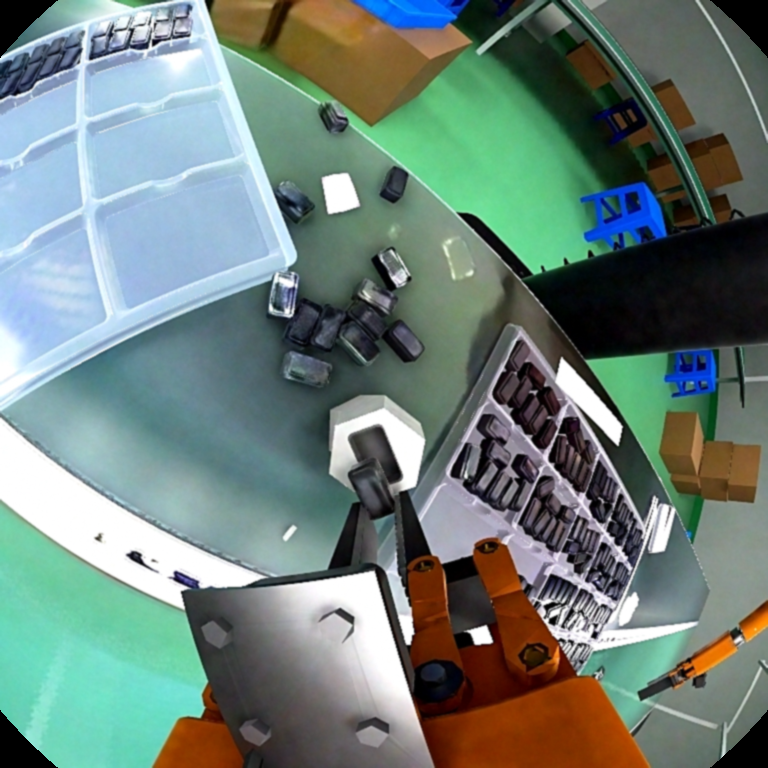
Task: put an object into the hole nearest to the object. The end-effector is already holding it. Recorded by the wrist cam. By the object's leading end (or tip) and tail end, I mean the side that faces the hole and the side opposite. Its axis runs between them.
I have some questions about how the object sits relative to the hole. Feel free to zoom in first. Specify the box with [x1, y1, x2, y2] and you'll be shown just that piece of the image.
[260, 370, 460, 570]
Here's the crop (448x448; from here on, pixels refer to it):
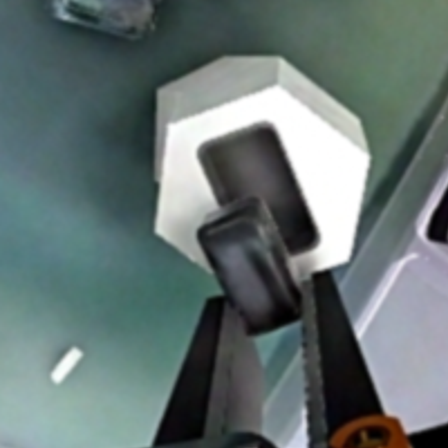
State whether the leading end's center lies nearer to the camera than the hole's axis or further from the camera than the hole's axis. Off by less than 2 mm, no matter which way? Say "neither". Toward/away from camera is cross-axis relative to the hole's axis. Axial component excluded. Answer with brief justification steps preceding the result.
Leading end at x=254, y=258, hole at x=259, y=197
Gap along the axis ≈ 2.9 mm
Pushed straight in, it lands at x=255, y=252
Its miss has a component of 55.1 px further from the camera
Scale that way ≈ 4.1 px/mm
Offset = 55.1 / 4.1 = 13.4 mm
So: Further
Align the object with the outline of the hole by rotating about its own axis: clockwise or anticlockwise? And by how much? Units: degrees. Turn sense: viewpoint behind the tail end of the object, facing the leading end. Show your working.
Across its leading end, its midline runs from x=225, y=270 to x=284, y=245
Matched to the hole, that would run from x=224, y=268 to x=285, y=247
So it's rolled about 3° anticlockwise
So: 3° clockwise
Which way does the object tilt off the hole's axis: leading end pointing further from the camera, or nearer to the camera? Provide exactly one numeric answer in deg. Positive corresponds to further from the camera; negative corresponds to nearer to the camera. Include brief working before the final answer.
If it were straight, the object would be seen about 27° from end-on
It's seen about 18° from end-on
Its tail end leans 27 - 18 = 9° nearer to the camera, so its leading end points further from the camera
So: 9
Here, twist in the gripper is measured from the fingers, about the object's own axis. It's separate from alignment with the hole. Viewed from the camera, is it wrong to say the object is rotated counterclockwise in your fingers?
No
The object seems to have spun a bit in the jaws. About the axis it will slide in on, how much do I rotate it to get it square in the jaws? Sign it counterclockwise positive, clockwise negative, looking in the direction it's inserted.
-9°
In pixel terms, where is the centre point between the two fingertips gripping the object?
x=280, y=332
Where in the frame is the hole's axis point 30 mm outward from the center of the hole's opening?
x=253, y=259
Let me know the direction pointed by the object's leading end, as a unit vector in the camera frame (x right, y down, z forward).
[0.02, -0.02, 1.00]
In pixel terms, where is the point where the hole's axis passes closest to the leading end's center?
x=259, y=202
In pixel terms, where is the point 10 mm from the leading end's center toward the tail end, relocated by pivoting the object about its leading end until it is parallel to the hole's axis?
x=252, y=279
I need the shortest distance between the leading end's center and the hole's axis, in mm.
13.4
